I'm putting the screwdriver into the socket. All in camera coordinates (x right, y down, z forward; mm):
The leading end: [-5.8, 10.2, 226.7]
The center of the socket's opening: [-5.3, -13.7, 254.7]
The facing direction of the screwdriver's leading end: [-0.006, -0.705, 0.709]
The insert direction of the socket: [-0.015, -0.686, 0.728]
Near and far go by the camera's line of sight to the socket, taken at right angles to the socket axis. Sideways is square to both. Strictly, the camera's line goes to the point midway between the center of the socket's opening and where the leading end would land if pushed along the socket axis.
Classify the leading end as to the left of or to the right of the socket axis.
left

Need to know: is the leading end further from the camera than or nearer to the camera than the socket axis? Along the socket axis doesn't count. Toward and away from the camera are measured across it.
nearer

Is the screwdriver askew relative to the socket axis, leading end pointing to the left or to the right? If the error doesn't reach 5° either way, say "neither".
neither

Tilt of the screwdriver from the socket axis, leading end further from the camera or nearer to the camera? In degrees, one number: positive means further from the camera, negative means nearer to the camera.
-2
